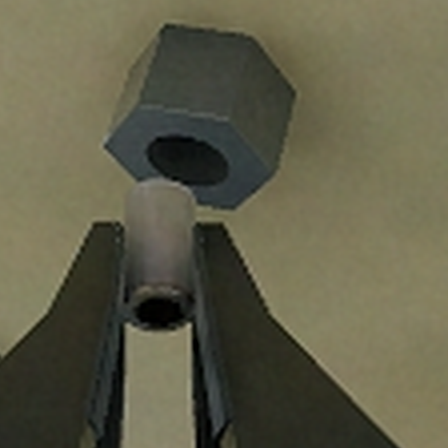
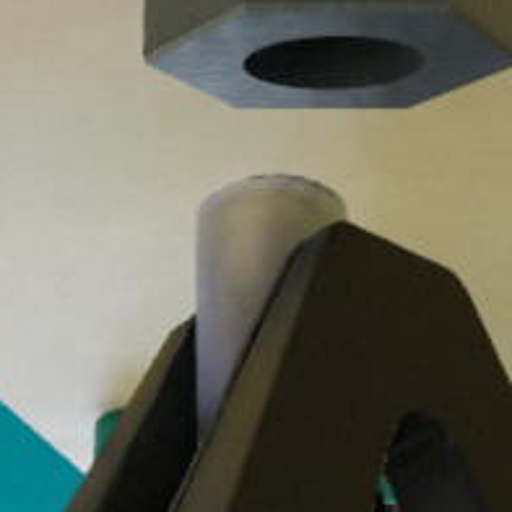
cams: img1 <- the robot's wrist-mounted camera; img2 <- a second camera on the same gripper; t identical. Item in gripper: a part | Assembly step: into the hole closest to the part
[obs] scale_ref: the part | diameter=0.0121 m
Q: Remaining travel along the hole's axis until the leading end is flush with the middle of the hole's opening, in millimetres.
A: 13 mm
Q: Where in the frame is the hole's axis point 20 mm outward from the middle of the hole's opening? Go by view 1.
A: [158, 258]
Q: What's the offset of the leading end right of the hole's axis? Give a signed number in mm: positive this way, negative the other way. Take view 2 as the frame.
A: -5
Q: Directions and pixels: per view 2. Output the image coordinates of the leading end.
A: [271, 210]
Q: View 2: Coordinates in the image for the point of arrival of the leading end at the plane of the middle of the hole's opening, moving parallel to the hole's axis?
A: [269, 57]
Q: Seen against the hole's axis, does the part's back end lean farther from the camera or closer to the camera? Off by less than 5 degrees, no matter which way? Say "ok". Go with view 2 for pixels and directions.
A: closer
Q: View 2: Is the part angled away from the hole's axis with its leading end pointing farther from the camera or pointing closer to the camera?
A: farther
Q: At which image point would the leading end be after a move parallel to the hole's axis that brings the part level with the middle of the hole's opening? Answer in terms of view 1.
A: [178, 141]
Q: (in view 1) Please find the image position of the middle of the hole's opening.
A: [187, 161]
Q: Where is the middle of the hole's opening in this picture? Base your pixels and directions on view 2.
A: [333, 63]
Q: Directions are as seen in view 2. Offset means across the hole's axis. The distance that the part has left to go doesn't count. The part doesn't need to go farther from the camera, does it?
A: Yes, it does.
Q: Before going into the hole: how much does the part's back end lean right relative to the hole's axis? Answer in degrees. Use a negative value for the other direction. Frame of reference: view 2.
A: 2
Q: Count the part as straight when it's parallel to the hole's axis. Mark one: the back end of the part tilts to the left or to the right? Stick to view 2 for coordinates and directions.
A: right
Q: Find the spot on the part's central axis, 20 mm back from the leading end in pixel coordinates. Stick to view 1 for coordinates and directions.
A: [158, 298]
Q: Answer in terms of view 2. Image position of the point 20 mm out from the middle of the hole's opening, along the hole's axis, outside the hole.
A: [341, 310]
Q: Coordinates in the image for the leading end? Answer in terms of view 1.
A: [159, 201]
